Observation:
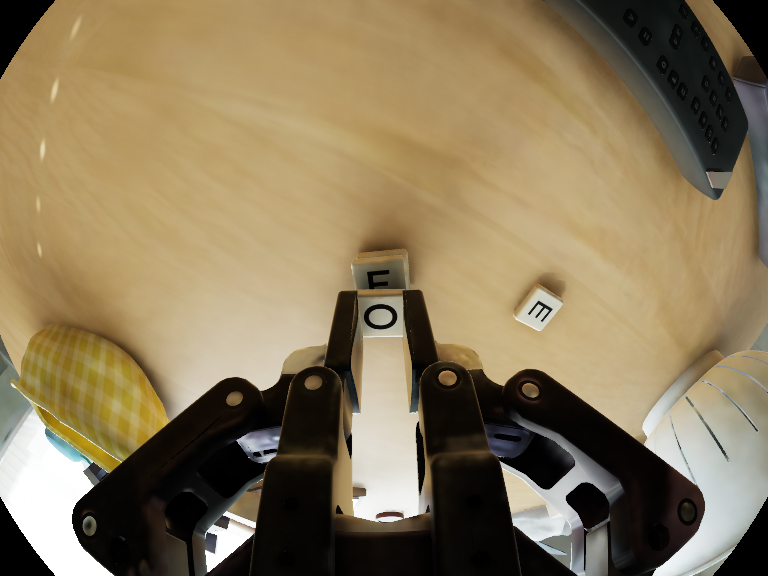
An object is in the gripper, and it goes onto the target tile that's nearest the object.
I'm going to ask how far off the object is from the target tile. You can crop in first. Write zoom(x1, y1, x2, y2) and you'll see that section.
zoom(310, 230, 440, 360)
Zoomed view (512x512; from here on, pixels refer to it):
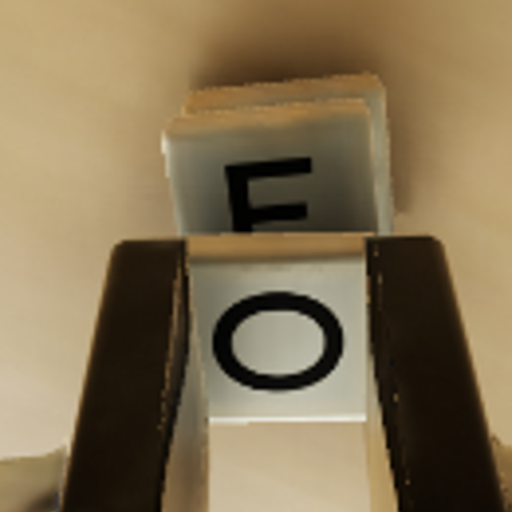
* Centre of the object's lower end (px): (278, 318)
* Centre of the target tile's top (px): (276, 214)
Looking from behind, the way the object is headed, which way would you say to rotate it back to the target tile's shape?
Counterclockwise.
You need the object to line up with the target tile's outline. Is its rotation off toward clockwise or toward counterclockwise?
It's off toward clockwise.
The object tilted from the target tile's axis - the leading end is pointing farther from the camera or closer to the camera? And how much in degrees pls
Farther, 1.0°
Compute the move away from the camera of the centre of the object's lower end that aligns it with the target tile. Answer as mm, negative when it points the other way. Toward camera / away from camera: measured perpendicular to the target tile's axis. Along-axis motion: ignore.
-8.5
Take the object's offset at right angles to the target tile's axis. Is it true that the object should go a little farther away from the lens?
No
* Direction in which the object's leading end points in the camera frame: [-0.02, -0.49, 0.87]
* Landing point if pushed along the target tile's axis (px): (277, 292)
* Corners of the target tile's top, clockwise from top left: (158, 132), (372, 111), (384, 291), (188, 309)
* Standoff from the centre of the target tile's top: 4.3 mm
